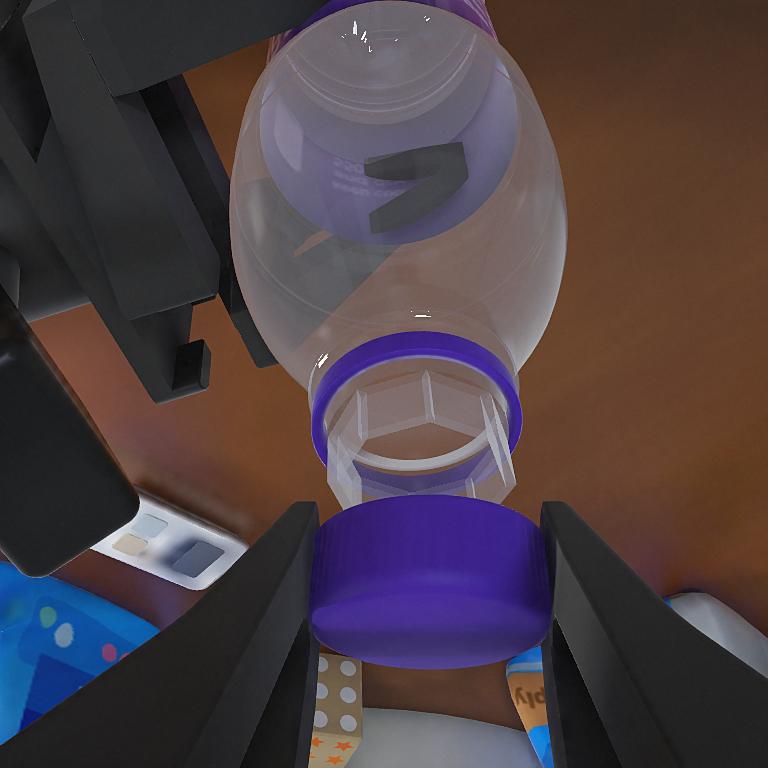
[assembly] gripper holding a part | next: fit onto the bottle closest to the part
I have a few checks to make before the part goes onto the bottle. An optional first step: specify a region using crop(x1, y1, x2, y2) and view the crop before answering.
crop(190, 300, 600, 710)
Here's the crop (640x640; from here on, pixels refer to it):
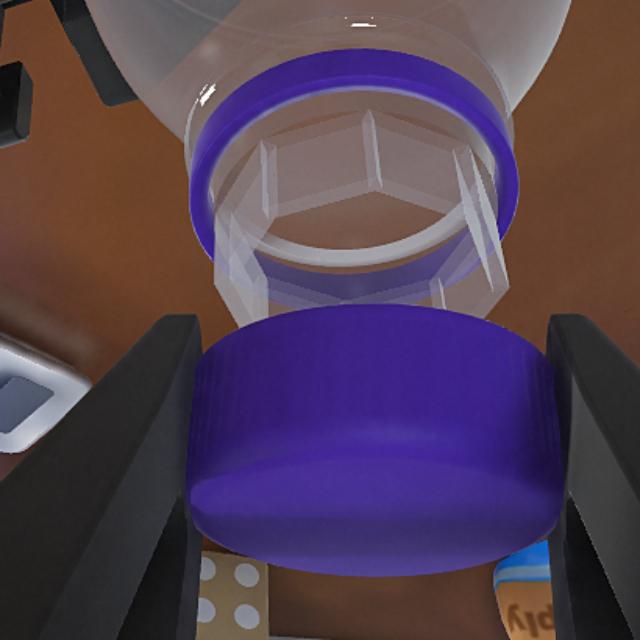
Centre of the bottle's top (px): (362, 287)
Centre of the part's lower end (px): (372, 386)
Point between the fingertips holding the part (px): (373, 370)
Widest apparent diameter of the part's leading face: 363 px
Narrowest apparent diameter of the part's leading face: 154 px
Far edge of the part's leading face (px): (381, 455)
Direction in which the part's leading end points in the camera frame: [0.02, -0.82, 0.57]
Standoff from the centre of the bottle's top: 6.3 mm
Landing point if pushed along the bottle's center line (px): (366, 327)
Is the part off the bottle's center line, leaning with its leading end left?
No
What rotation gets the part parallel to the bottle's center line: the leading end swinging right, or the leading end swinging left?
Left
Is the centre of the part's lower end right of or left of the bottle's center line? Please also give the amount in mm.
0.0 mm
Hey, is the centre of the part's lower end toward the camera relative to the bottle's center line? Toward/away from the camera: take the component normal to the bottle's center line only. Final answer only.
No
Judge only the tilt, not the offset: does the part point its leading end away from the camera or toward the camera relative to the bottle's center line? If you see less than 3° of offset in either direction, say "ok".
Toward
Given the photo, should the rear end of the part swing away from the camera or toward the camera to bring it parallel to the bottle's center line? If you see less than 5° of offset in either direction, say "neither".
Toward
